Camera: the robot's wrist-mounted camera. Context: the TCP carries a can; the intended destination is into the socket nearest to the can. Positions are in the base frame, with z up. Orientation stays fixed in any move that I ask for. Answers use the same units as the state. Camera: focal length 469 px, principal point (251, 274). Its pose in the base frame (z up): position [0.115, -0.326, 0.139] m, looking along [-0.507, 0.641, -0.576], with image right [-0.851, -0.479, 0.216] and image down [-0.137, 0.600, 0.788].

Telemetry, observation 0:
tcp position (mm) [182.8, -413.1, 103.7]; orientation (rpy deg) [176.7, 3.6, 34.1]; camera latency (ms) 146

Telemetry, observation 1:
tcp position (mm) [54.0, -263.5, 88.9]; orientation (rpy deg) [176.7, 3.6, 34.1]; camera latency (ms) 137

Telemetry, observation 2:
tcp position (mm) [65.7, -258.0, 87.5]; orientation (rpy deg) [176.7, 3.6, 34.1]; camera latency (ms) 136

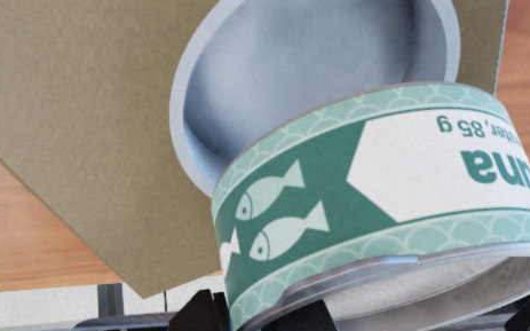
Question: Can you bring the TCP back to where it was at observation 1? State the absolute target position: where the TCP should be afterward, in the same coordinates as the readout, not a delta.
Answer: [54.0, -263.5, 88.9]
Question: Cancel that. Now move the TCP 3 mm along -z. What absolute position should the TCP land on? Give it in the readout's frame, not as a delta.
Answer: [65.7, -258.0, 84.5]
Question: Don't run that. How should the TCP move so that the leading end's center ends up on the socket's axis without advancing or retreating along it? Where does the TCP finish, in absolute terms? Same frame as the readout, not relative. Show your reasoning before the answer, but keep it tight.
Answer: Now at [65.7, -258.0, 87.5]
Move by [0.4, 0.2, 0.0]
x: 65.7 + 0.4 = 66.1
y: -258.0 + 0.2 = -257.8
z: 87.5 + 0.0 = 87.5
Answer: [66.1, -257.8, 87.5]
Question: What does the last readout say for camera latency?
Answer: 136 ms
